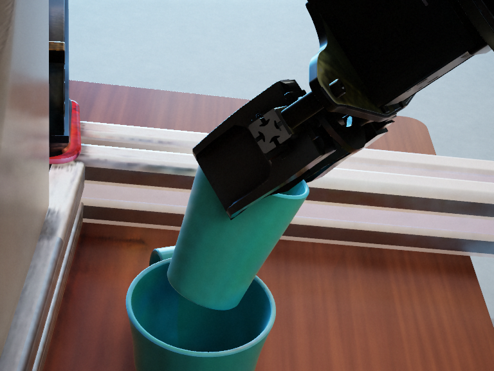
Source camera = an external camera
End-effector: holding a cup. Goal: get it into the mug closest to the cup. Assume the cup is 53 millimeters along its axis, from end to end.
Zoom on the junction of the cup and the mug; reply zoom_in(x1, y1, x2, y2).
zoom_in(70, 71, 370, 371)
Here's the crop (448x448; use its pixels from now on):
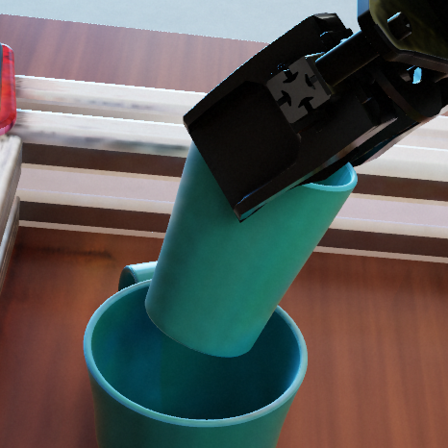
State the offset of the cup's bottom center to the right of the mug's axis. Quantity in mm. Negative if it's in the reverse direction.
-0.3
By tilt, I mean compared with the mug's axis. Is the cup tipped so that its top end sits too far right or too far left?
right
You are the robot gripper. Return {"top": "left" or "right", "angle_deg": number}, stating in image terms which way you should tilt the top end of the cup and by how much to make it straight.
{"top": "left", "angle_deg": 16}
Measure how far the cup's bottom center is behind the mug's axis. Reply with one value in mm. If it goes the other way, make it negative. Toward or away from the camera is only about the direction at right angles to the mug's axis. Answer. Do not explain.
-0.3
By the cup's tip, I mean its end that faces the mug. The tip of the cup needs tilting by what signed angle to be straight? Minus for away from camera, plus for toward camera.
-13°
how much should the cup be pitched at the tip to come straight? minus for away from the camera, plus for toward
-13°
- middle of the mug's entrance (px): (196, 344)
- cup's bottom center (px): (198, 324)
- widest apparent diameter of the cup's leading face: 117 px
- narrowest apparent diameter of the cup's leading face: 52 px
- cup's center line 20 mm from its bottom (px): (227, 258)
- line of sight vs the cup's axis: 64 degrees
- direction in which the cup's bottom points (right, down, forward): [-0.39, 0.86, 0.33]
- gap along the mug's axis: 6.8 mm
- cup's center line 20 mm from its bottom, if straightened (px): (205, 262)
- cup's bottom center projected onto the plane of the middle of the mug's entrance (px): (195, 344)
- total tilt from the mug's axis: 20 degrees
